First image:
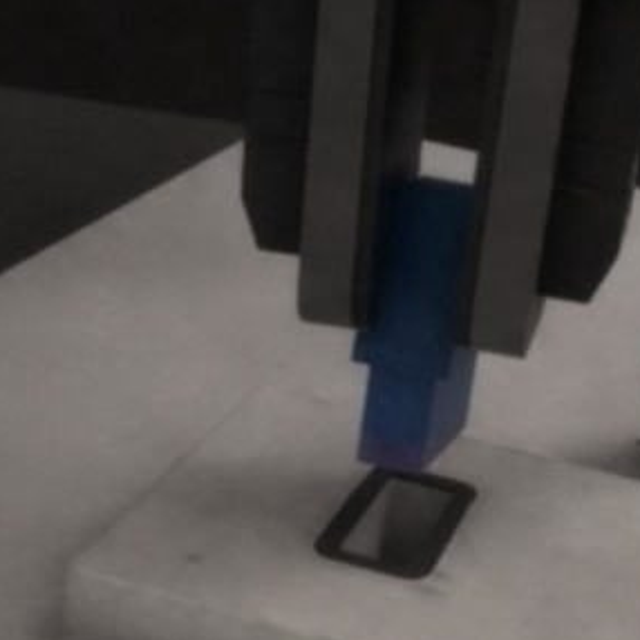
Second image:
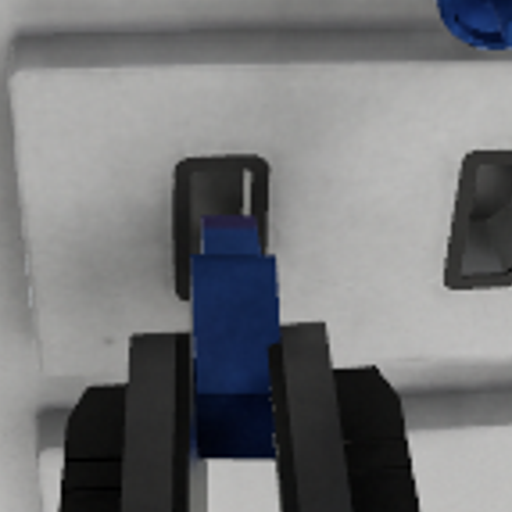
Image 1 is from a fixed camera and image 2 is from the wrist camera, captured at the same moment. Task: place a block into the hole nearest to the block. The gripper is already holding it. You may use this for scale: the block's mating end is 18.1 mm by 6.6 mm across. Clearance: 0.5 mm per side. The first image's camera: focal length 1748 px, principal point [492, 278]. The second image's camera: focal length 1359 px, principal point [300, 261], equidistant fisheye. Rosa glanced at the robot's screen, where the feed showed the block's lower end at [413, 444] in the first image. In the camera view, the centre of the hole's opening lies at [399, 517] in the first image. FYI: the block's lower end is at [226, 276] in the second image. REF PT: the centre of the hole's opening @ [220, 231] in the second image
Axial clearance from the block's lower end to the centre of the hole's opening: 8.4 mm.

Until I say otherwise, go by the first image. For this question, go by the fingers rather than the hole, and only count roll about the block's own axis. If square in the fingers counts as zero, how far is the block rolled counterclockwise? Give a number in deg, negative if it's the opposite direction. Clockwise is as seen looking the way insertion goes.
-6
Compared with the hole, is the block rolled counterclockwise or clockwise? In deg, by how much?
Clockwise, 1°
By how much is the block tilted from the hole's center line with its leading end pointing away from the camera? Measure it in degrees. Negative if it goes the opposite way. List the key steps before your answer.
Leading end at [413, 444]
20 mm back along its center line: [443, 255]
If it were straight, that would be at [444, 261]
The difference has a component of 6.5 px farther from the camera
At about 3.13 px/mm, that's 6.5 / 3.13 = 2.1 mm
Its back end leans asin(2.1 / 20) = 6° that way, so its leading end points closer to the camera
Answer: -6
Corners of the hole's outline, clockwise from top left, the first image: [391, 472], [458, 490], [408, 568], [334, 548]
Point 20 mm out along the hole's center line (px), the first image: [429, 339]
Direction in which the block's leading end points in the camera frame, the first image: [-0.16, 0.96, 0.22]
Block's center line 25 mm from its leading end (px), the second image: [236, 414]
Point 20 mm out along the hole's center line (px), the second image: [232, 343]
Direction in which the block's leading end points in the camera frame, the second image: [-0.09, -0.59, 0.80]
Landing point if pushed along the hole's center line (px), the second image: [221, 231]
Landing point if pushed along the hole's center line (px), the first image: [400, 517]
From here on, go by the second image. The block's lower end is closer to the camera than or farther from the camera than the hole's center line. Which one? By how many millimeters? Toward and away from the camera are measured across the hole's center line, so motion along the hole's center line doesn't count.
Closer, 0.1 mm
